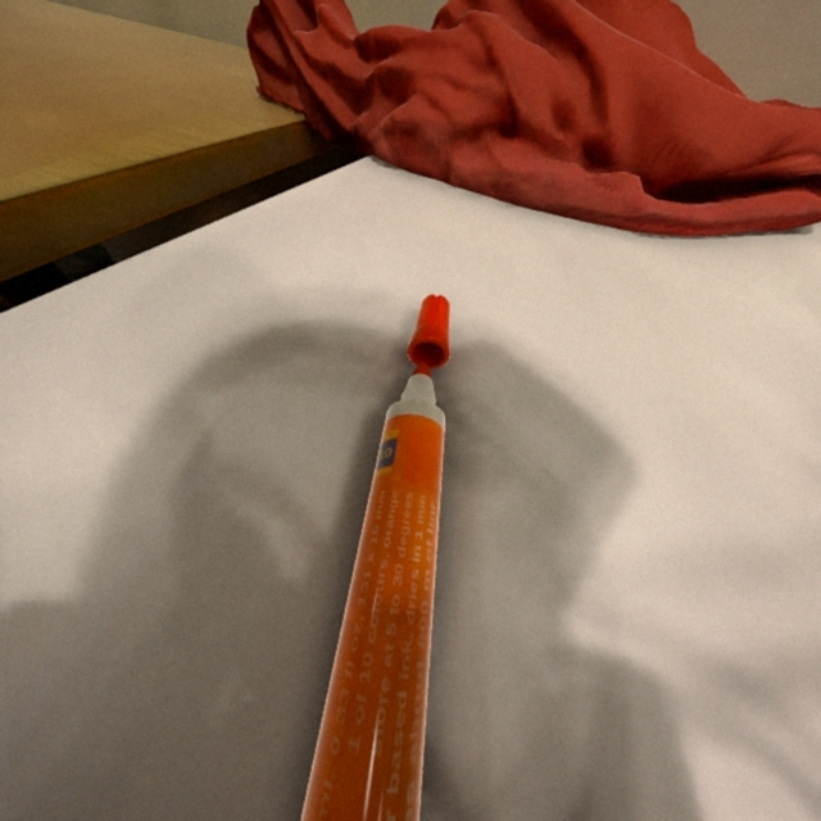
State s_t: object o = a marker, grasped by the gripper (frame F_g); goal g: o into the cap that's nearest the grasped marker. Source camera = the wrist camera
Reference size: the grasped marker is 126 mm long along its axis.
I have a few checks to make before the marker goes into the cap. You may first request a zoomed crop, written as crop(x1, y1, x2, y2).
crop(350, 310, 490, 450)
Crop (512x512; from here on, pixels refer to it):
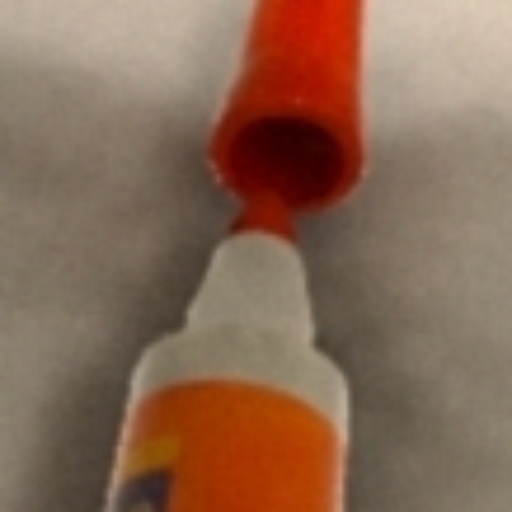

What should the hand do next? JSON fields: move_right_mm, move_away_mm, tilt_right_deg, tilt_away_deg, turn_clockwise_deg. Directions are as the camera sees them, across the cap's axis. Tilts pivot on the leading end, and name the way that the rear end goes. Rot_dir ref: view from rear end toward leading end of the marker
{"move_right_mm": 1.2, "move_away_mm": 1.5, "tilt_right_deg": -1, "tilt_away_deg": 2, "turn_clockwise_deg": 0}

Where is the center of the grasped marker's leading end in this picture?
(268, 191)

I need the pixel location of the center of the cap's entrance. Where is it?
(286, 162)

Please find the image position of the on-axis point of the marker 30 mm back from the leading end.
(229, 481)

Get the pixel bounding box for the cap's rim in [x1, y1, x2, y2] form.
[227, 116, 344, 204]

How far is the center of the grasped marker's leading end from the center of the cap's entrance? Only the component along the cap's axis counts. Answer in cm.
0.6 cm

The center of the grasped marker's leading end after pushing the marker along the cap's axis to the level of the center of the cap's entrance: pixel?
(275, 148)
